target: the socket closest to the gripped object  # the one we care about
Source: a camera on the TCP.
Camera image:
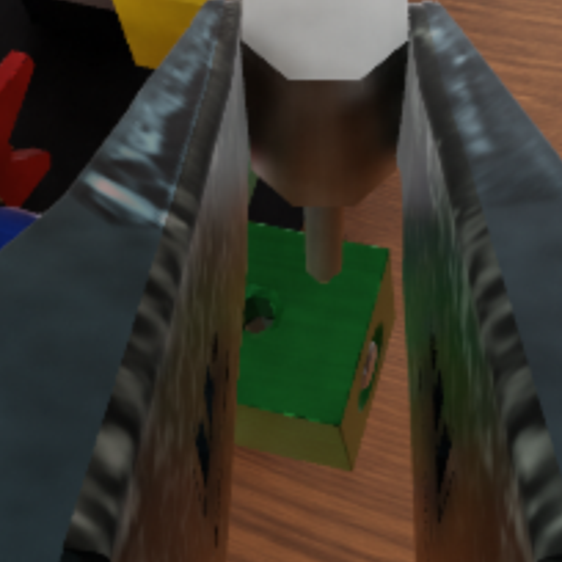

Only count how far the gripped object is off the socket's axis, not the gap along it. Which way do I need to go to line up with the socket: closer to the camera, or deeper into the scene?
Deeper into the scene.
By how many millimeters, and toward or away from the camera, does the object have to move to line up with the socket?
6 mm away from the camera.
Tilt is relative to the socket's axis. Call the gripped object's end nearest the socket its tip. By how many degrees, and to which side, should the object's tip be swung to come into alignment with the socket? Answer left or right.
5 degrees, right
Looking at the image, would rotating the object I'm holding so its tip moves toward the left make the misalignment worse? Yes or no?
Yes
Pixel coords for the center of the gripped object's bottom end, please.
(323, 277)
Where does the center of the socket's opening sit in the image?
(253, 311)
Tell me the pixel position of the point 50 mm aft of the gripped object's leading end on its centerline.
(324, 40)
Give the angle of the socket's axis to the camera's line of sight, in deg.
23 degrees
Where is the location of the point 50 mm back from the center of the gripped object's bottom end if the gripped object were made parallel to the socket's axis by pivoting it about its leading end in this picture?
(275, 49)
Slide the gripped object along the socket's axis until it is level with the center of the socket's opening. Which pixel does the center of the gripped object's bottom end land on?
(335, 332)
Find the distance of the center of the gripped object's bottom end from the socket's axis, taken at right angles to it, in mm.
12 mm
